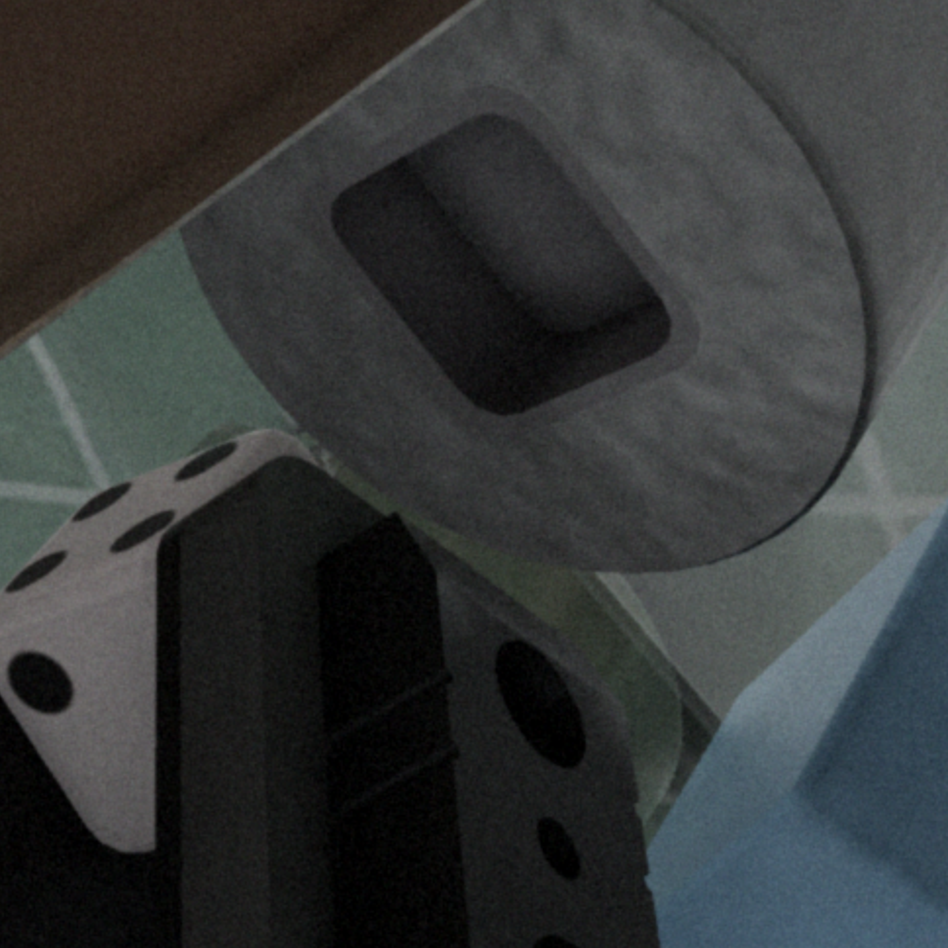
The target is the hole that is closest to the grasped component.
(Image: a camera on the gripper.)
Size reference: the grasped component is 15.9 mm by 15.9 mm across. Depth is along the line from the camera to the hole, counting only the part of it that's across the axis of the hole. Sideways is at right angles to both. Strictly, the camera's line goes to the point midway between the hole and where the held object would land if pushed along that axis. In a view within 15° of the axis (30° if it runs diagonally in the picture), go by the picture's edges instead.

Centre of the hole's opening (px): (496,271)
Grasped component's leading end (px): (260,565)
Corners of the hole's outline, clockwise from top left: (312,208), (506,97), (691,338), (488,427)
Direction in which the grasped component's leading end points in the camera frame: [0.38, -0.49, 0.79]
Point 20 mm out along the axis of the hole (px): (342,462)
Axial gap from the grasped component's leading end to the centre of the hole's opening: 31 mm
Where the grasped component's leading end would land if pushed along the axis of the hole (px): (510,254)

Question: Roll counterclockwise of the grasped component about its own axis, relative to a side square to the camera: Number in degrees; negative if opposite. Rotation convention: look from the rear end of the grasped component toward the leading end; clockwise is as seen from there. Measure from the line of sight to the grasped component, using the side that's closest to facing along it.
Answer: -25

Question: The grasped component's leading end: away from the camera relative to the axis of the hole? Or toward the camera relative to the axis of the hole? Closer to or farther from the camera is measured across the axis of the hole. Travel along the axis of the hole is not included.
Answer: Toward

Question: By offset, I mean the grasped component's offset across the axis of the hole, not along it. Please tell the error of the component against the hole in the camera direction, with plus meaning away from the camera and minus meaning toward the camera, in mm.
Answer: -2 mm

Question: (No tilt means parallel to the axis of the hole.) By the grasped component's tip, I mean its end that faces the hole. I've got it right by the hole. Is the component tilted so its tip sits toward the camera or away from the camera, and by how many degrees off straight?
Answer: Tip away from the camera, 13°

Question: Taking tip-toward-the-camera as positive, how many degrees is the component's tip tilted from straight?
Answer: -13 degrees

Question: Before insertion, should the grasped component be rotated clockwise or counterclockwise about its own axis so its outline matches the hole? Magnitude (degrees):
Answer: Counterclockwise, 7°

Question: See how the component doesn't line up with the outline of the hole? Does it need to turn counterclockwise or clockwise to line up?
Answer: counterclockwise
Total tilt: 13°
